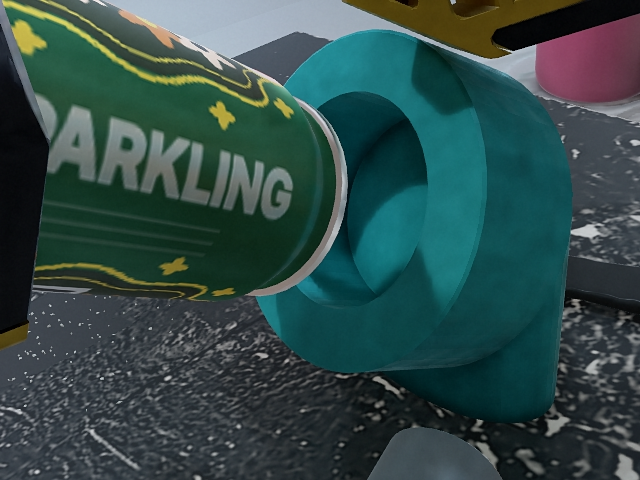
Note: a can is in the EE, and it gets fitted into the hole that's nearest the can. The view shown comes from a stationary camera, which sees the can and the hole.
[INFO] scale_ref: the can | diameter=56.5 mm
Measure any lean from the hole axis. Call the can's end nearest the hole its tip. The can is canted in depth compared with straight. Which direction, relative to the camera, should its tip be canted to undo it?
Toward the camera

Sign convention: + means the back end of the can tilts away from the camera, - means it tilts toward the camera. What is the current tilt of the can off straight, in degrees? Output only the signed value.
-13

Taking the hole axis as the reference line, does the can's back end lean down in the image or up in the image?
Up

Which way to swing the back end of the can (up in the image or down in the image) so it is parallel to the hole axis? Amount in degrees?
4° down

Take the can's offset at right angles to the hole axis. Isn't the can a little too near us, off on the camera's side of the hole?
No

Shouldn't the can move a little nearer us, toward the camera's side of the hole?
Yes

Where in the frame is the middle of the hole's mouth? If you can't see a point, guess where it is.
(342, 199)

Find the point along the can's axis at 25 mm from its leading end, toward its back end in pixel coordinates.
(195, 178)

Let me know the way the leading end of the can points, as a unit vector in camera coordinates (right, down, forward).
[0.56, 0.10, 0.82]

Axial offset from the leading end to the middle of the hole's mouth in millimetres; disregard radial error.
24.5 mm

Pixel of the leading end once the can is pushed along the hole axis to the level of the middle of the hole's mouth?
(330, 204)
